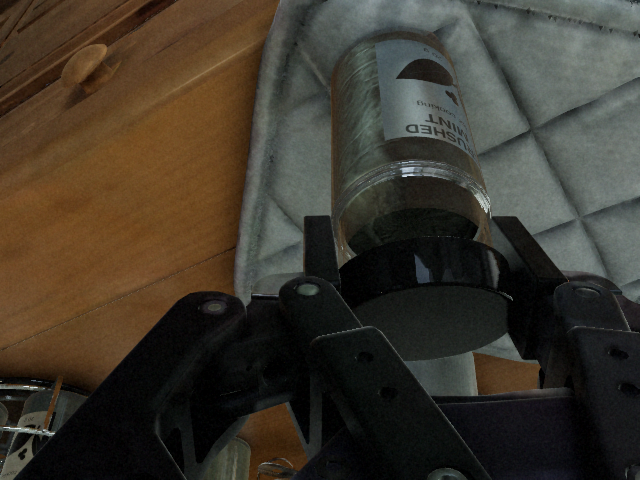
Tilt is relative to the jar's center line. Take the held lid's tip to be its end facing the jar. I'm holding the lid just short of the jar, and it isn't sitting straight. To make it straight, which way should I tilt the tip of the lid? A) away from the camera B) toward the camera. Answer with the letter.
A

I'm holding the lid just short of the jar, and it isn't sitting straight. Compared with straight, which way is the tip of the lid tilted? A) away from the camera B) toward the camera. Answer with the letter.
B

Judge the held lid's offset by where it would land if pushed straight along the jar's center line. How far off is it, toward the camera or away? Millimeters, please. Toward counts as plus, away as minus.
-0.8 mm

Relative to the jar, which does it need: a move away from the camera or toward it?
toward

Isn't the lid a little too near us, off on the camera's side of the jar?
No
